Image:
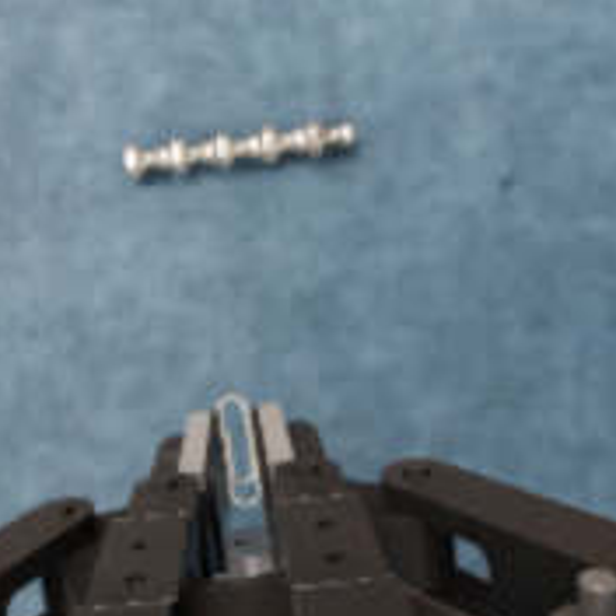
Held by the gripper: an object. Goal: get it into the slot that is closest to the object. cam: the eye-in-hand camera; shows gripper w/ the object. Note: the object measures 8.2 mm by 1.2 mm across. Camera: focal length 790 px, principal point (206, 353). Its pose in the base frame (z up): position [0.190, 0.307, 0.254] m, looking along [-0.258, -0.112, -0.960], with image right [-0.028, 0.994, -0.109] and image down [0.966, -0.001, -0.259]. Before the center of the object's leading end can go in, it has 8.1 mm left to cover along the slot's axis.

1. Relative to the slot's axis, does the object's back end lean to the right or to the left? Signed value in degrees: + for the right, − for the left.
+2.0
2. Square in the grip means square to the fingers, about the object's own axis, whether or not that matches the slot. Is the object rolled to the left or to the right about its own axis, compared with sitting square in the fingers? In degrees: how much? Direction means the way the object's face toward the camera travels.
Hard to tell from this view: probably between 29.0 degrees left and 20.0 degrees right. I'd look again from closer, or from another side.
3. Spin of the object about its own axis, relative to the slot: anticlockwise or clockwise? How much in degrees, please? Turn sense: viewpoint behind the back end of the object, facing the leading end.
Can't tell exactly from this view: probably between 20.0 degrees clockwise and 28.0 degrees anticlockwise. A closer look or another angle would help.
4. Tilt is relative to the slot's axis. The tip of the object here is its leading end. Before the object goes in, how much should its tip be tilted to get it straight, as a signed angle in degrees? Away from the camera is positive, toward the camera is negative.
-6.4°
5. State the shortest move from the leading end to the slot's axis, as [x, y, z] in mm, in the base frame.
[1.0, 0.2, 2.1]
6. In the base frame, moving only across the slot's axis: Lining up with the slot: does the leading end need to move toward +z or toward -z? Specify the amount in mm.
Hard to tell from this view: probably between 3 mm -z and 7 mm +z. A closer look or another angle would help.
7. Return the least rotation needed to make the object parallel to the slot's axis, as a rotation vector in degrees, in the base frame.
[2, -6, 2]
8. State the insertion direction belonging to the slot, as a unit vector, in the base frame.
[0.89, 0.15, -0.44]
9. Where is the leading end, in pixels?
(247, 505)
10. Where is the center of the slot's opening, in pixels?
(253, 540)
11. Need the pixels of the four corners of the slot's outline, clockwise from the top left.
(233, 541), (272, 535), (273, 540), (233, 546)
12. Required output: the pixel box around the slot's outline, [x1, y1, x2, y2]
[233, 535, 273, 546]
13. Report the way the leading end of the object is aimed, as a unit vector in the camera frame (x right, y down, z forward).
[0.13, 0.95, 0.28]
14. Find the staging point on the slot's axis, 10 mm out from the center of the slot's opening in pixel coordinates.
(246, 501)
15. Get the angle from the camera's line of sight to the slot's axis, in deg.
66.2 degrees
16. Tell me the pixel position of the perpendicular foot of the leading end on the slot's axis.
(247, 509)
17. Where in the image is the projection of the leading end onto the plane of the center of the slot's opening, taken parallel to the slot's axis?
(252, 536)
